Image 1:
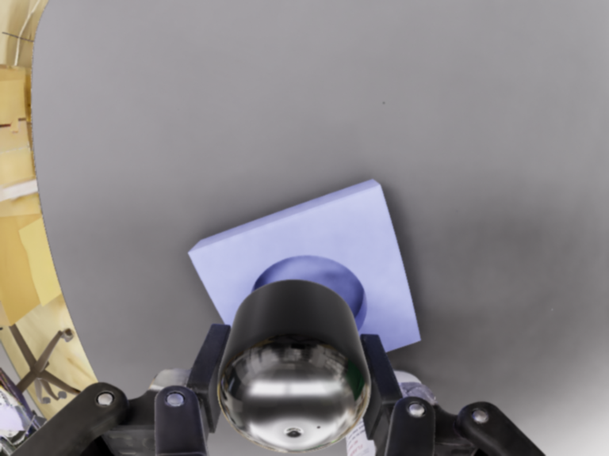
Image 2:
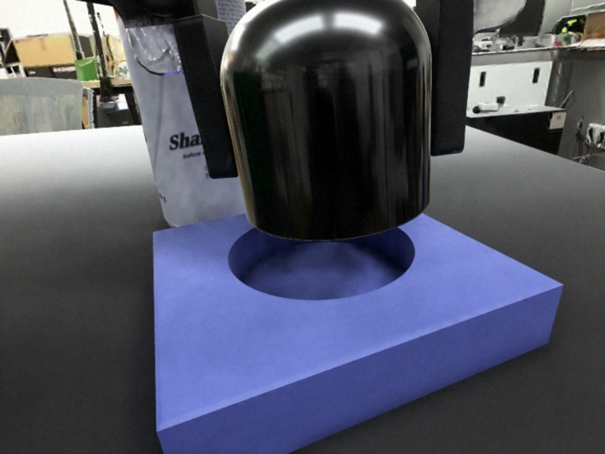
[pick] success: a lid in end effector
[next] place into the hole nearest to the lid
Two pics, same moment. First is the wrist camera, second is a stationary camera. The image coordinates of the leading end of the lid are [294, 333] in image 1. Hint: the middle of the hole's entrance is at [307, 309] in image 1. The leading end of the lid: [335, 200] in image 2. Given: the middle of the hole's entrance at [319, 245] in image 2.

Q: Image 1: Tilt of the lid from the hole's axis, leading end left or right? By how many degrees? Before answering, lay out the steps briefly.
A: Leading end at [294, 333]
50 mm back along its center line: [293, 426]
If it were straight, that would be at [283, 425]
The difference has a component of 9.7 px right
At about 3.32 px/mm, that's 9.7 / 3.32 = 2.9 mm
Its tail end leans asin(2.9 / 50) = 3° that way, so its leading end points left
Final answer: Left, 3°
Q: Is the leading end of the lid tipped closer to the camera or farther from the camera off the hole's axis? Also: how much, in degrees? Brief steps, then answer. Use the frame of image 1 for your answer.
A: Leading end at [294, 333]
50 mm back along its center line: [293, 426]
If it were straight, that would be at [283, 425]
The difference has a component of 0.4 px closer to the camera
At about 1.83 px/mm, that's 0.4 / 1.83 = 0.2 mm
Its tail end leans asin(0.2 / 50) = 0° that way
Final answer: 0°
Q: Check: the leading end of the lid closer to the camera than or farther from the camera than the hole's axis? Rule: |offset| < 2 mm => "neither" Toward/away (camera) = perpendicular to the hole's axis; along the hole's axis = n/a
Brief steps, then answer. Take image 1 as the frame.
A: Image 1: leading end at [294, 333], hole at [307, 309]
Image 2: leading end at [335, 200], hole at [319, 245]
Let g be the gap along the axis, d the offset away from image 1's camera, and s the offset to the right in image 1
s ≈ -5.2 mm
In image 1 it looks 10.5 mm out along the axis: 0.53 g + 0.85 d + 0.03 s = 10.5
In image 2 it looks 13.1 mm out along the axis: 0.89 g + 0.46 d + 0.02 s = 13.1
Solving: g = 12.3 mm, d = 4.8 mm
Final answer: Farther
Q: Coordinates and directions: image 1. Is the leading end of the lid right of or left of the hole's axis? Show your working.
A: Leading end at [294, 333], hole at [307, 309]
Gap along the axis ≈ 12.4 mm
Pushed straight in, it lands at [296, 317]
Its miss has a component of 11.3 px left
Scale that way ≈ 2.17 px/mm
Offset = 11.3 / 2.17 = 5.2 mm
Final answer: Left
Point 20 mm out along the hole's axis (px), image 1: [306, 335]
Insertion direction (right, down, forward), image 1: [0.04, -0.29, 0.96]
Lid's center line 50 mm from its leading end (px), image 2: [316, 4]
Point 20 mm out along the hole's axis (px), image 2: [316, 181]
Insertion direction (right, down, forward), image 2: [0.07, 0.91, 0.41]
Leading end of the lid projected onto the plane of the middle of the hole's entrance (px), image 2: [336, 238]
